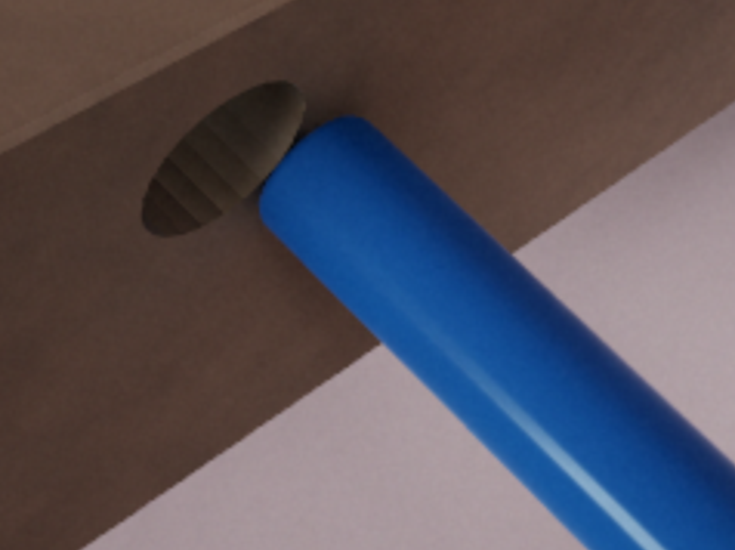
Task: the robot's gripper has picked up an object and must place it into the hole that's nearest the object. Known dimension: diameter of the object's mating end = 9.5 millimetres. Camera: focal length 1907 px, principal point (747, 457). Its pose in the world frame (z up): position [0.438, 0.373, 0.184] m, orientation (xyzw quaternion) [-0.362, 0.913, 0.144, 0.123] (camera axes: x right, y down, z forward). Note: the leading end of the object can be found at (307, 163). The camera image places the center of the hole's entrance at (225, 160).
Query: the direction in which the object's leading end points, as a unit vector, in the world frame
[1.00, 0.00, 0.02]
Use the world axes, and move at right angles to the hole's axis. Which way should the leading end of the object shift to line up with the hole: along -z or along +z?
+z
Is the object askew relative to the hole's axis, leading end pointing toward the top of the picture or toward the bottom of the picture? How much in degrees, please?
Down, 1 deg
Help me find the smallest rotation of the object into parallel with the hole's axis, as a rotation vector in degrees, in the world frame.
[0, 1, 0]
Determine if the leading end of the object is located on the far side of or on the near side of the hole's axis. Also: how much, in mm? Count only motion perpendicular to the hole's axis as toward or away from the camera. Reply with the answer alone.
Far side, 8.0 mm
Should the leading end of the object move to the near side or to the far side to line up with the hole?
Near side
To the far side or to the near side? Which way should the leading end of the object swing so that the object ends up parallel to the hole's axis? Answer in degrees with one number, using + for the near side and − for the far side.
-1
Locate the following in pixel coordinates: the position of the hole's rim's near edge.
(191, 128)
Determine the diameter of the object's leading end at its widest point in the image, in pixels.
147 px
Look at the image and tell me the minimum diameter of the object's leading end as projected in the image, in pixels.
54 px
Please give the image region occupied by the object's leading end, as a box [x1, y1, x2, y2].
[250, 107, 361, 218]
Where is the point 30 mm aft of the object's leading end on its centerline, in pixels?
(665, 510)
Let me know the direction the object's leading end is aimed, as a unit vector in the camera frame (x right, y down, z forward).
[-0.72, -0.69, 0.10]
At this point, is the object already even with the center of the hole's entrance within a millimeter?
Yes
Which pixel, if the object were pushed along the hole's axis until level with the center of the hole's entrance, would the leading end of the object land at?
(305, 161)
